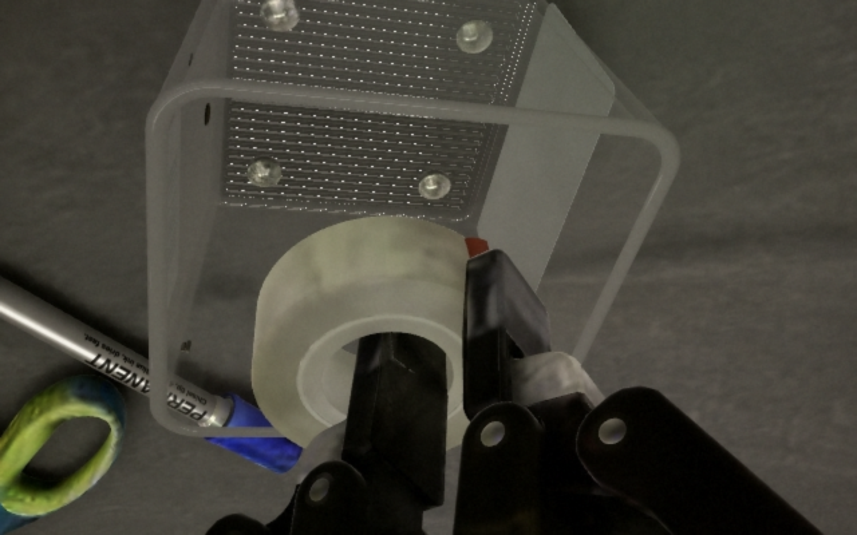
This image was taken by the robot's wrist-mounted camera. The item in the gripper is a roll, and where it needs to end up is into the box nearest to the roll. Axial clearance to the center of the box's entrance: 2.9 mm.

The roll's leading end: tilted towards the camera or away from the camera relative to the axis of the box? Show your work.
If it were straight, the roll would be seen about 47° from end-on
It's seen about 42° from end-on
Its back end leans 47 - 42 = 5° towards the camera, so its leading end points away from the camera
Answer: away
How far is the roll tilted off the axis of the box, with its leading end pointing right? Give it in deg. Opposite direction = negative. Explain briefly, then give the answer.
Leading end at (386, 311)
10 mm back along its center line: (389, 344)
If it were straight, that would be at (391, 347)
The difference has a component of 2.1 px left
At about 4.91 px/mm, that's 2.1 / 4.91 = 0.4 mm
Its back end leans asin(0.4 / 10) = 2° that way, so its leading end points right
Answer: +2
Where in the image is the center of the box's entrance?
(394, 300)
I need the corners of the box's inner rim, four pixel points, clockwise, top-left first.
(165, 92), (678, 140), (537, 432), (165, 429)
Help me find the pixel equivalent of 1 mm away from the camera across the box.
3.2
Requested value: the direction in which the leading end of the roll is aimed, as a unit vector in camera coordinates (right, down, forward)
[-0.09, -0.63, 0.77]
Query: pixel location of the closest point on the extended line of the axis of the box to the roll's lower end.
(395, 310)
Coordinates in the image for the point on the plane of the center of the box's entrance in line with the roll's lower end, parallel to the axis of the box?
(385, 301)
